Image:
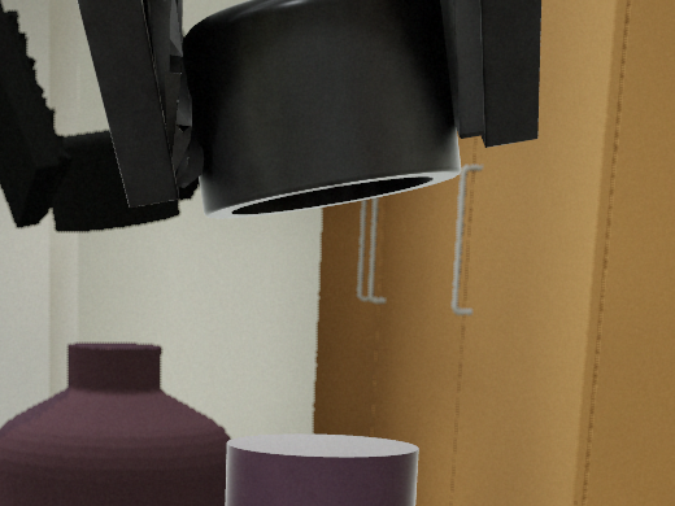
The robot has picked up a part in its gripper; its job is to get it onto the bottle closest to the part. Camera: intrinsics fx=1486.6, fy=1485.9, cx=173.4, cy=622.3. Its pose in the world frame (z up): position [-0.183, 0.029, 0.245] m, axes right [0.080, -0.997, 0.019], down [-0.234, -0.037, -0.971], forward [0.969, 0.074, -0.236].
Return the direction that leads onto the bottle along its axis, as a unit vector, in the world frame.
[0.00, 0.00, -1.00]
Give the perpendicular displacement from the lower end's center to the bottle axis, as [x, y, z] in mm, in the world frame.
[-1.6, -0.1, 0.0]
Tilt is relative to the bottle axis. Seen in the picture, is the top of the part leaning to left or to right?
left
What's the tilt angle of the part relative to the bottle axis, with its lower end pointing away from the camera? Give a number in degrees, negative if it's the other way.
-2.1
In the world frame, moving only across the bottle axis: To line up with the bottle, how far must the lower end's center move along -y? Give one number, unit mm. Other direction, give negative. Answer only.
0.1
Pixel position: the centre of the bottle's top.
(322, 444)
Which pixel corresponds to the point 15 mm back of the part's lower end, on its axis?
(316, 78)
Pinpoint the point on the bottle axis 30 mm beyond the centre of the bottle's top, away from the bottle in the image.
(332, 216)
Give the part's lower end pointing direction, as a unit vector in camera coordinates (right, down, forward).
[0.15, 0.97, 0.18]
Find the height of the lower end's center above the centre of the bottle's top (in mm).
32.7
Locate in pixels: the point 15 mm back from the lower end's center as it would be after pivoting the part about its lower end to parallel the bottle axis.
(336, 76)
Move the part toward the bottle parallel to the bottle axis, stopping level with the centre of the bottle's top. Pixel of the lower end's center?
(321, 443)
